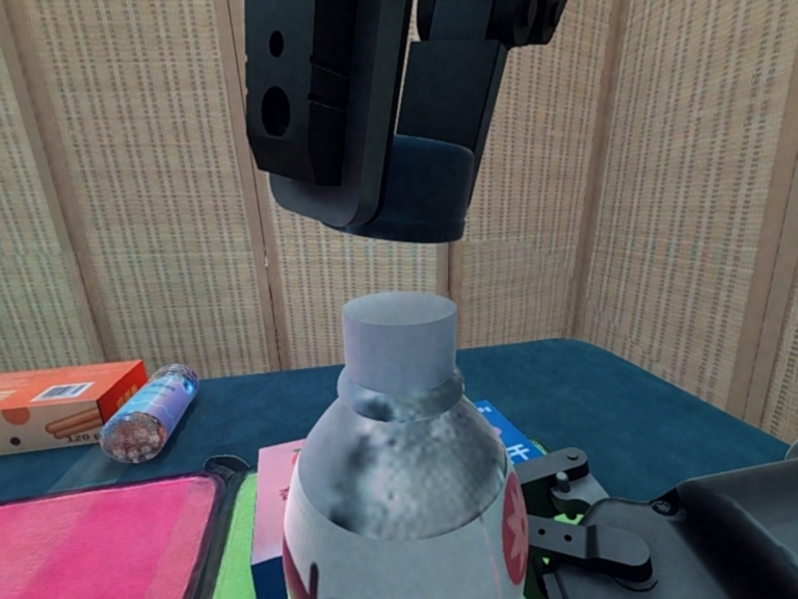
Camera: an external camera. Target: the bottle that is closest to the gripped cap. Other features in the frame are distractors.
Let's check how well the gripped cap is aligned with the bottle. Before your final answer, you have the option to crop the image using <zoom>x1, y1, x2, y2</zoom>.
<zoom>240, 110, 490, 360</zoom>
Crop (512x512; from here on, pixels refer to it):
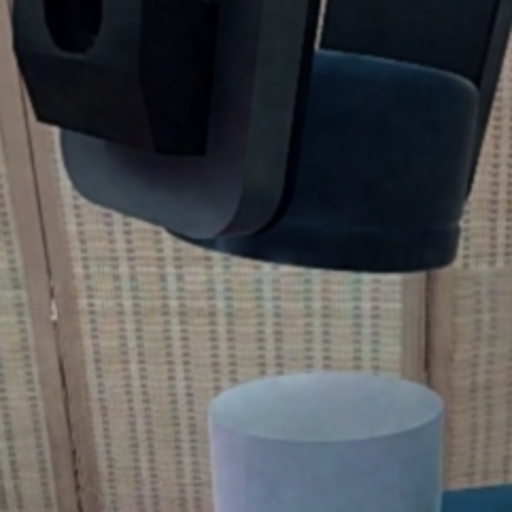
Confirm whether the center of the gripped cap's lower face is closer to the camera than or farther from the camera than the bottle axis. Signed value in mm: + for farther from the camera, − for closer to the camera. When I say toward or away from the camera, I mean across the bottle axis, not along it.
+1.1
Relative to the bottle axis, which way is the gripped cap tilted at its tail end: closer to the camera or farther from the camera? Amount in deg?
Closer, 4.8°
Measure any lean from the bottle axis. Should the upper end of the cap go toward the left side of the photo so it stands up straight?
Yes
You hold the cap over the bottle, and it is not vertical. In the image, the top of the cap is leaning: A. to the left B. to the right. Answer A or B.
B
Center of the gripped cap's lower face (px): (310, 242)
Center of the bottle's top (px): (325, 400)
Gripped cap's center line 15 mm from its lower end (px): (326, 94)
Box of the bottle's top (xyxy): [207, 370, 443, 439]
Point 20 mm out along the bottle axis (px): (323, 221)
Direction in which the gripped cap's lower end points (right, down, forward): [-0.12, 0.93, 0.35]
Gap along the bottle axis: 17.8 mm
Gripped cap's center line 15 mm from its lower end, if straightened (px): (308, 94)
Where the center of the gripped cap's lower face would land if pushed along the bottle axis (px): (313, 397)
